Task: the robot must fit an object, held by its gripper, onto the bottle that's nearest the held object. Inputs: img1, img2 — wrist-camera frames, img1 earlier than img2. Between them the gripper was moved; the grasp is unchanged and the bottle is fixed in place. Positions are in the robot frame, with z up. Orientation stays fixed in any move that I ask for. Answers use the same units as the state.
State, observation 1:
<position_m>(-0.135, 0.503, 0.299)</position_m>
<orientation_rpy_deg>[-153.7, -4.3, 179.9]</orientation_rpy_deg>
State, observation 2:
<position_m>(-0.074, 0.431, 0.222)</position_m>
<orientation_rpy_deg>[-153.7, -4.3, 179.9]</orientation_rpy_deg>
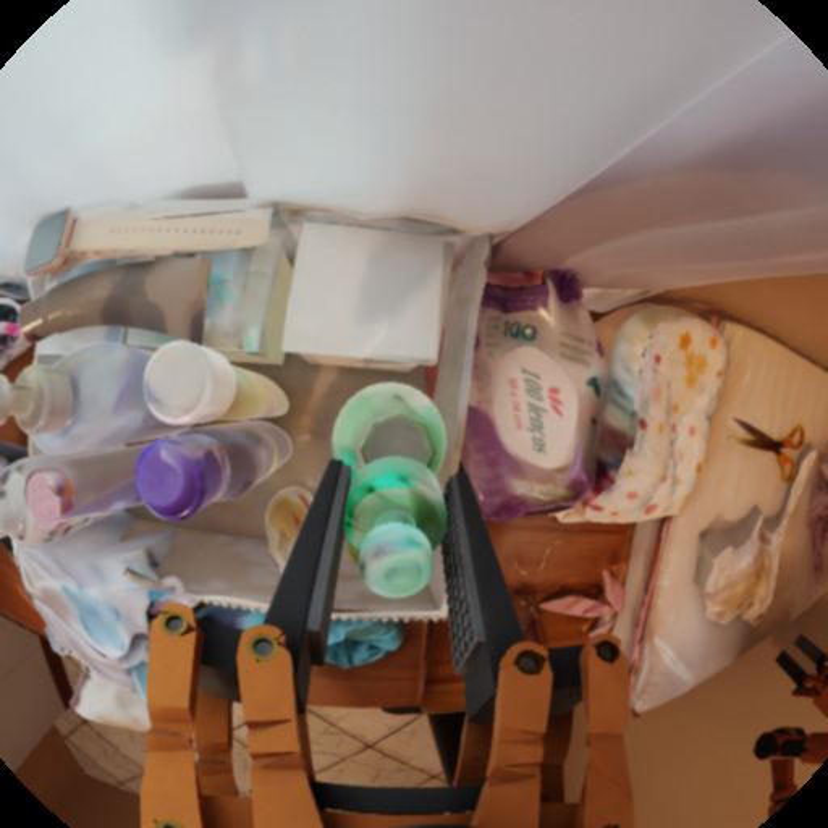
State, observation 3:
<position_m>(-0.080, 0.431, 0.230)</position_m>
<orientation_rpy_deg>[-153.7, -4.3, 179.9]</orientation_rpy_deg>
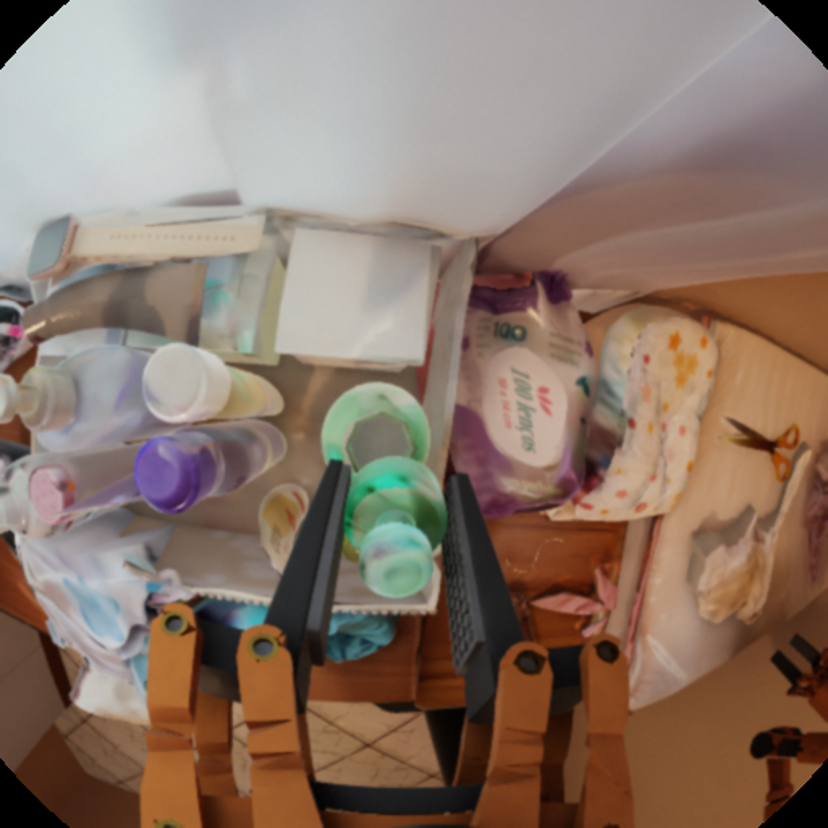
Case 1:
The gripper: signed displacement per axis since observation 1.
(0.055, -0.072, -0.069)
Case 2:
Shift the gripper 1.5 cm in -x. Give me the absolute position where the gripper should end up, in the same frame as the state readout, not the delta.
(-0.095, 0.431, 0.230)
